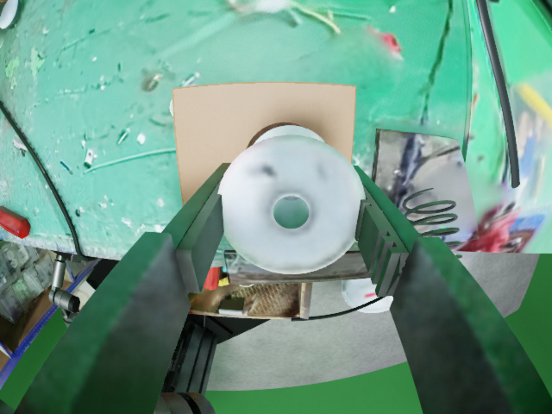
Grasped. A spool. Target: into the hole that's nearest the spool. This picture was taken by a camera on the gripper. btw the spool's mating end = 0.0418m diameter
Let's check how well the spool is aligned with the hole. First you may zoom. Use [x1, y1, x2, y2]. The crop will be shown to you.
[190, 90, 370, 270]
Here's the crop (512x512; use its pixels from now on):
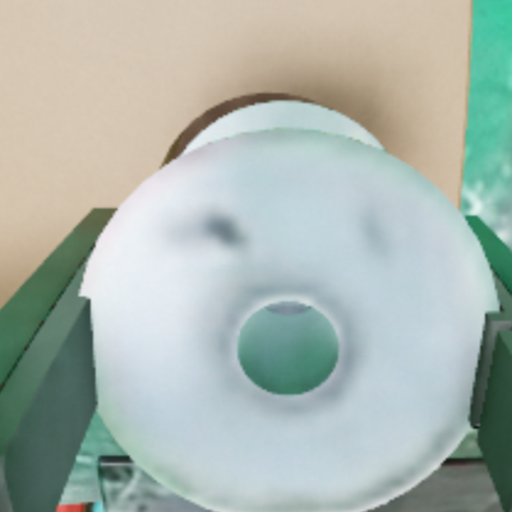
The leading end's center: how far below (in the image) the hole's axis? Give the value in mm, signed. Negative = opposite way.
0
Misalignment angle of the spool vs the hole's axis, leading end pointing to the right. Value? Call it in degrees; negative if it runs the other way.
1
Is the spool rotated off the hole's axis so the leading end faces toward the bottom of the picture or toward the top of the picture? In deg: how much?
down, 4 degrees
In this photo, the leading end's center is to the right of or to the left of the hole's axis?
right
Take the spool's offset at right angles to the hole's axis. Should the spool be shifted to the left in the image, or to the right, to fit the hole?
It should be shifted to the left.
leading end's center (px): (285, 225)
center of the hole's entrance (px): (270, 209)
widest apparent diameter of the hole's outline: 233 px
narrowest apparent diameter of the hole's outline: 224 px
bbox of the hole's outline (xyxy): [154, 92, 386, 318]
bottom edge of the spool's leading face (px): (283, 343)
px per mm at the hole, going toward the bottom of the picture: 5.3
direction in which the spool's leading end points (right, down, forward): [0.04, -0.34, 0.94]
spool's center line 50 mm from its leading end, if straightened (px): (300, 351)
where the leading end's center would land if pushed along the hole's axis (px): (283, 208)
